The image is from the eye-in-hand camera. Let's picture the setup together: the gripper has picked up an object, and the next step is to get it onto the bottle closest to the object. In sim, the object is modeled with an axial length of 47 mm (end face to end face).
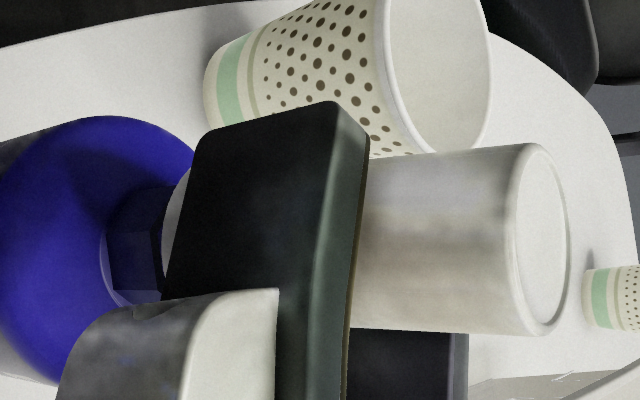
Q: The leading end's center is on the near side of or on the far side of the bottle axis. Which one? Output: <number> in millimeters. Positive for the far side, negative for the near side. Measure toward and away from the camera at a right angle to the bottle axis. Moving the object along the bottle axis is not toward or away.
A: -2.0
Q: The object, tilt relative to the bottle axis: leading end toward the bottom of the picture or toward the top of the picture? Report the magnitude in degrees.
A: Up, 1.0°
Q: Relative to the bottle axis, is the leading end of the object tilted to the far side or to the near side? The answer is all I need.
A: Near side
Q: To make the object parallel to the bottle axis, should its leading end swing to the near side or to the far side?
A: Far side
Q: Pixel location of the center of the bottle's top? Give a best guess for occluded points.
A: (208, 248)
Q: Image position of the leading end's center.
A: (233, 246)
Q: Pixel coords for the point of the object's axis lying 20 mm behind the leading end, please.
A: (343, 243)
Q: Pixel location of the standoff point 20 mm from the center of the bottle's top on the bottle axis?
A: (300, 244)
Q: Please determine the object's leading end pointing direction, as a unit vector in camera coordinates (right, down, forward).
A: [-0.81, 0.06, 0.59]
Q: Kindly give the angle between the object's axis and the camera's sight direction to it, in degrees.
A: 46.4°
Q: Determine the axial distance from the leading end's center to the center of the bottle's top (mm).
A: 8.3 mm
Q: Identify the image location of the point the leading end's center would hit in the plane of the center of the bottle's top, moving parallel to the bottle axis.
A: (198, 248)
